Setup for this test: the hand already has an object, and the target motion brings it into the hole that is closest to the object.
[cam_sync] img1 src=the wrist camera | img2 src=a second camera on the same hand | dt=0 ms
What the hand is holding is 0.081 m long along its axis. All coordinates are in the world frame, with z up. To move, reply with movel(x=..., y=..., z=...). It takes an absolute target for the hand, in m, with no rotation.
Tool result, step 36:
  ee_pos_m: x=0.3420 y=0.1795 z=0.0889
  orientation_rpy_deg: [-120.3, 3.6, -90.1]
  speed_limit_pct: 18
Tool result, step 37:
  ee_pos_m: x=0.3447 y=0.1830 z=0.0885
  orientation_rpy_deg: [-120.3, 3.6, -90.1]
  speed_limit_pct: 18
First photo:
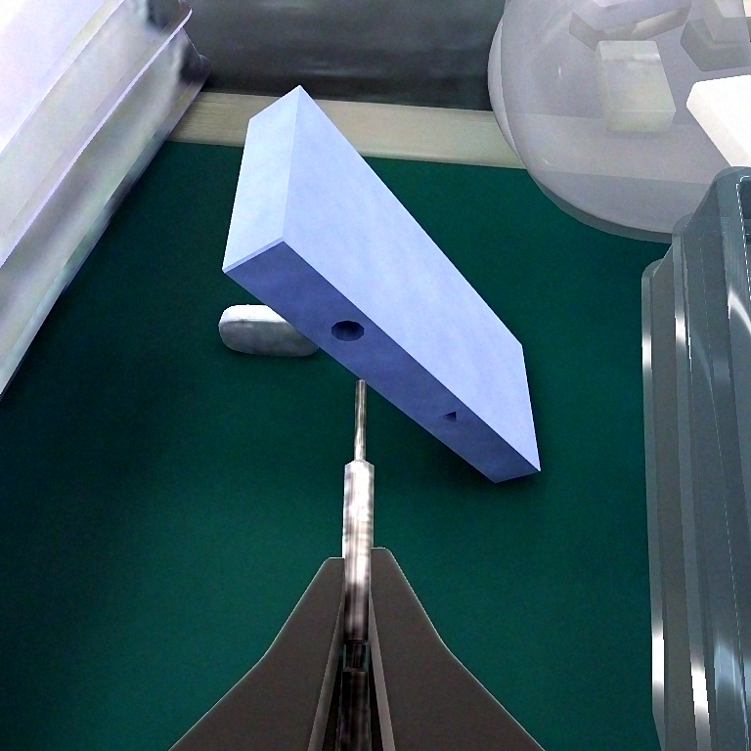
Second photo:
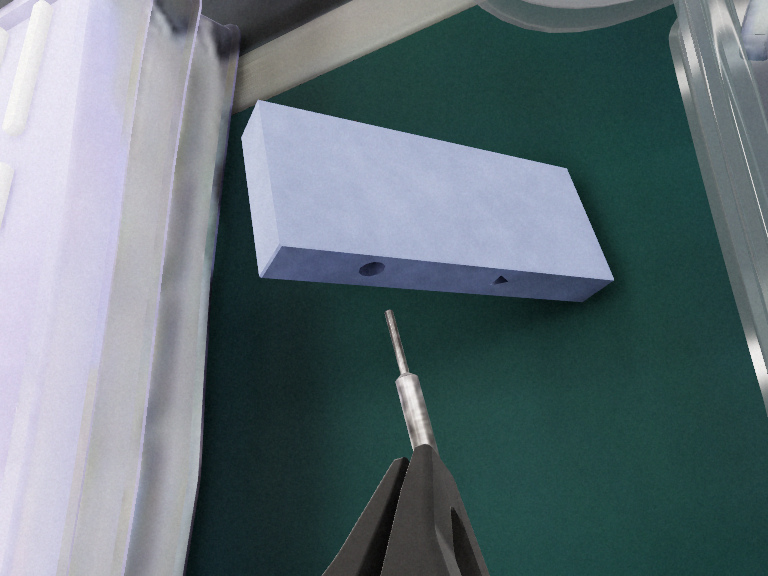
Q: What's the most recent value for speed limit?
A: 18%
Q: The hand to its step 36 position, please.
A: movel(x=0.3420, y=0.1795, z=0.0889)
